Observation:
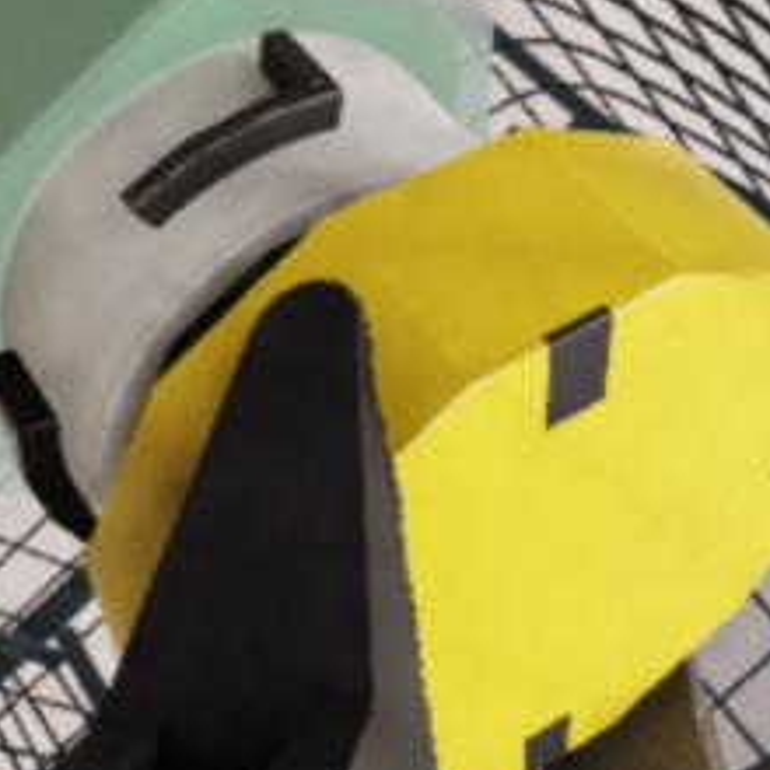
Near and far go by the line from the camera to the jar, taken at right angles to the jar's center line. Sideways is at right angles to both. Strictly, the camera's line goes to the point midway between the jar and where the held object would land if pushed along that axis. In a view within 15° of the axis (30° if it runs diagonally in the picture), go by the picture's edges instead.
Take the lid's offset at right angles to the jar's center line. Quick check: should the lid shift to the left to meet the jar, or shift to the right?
It should shift to the left.
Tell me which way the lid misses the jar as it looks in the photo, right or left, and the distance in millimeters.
Right, 3 millimeters
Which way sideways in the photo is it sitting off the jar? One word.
right
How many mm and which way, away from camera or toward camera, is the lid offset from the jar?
2 mm away from the camera.
